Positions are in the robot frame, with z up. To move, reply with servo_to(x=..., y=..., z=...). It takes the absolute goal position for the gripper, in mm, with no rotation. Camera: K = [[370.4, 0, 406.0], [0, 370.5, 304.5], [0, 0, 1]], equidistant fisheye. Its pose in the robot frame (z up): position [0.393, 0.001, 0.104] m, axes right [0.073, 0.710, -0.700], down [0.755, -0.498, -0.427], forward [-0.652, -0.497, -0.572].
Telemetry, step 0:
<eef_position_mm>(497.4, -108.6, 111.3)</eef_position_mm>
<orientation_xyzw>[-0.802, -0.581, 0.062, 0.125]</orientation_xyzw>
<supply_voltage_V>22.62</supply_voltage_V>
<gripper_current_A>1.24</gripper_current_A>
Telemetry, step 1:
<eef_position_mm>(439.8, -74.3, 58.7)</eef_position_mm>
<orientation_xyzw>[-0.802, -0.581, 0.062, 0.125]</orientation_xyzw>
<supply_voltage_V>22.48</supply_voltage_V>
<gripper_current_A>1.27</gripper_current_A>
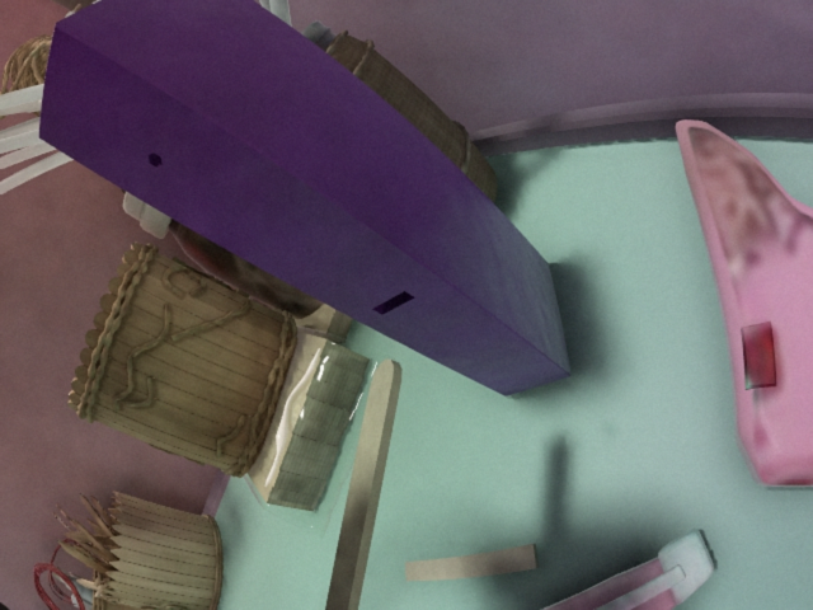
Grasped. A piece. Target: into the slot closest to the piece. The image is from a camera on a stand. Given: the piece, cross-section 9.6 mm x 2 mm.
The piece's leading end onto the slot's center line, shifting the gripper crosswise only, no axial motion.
servo_to(x=439.8, y=-74.5, z=58.8)
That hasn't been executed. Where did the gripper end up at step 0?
(497.4, -108.6, 111.3)
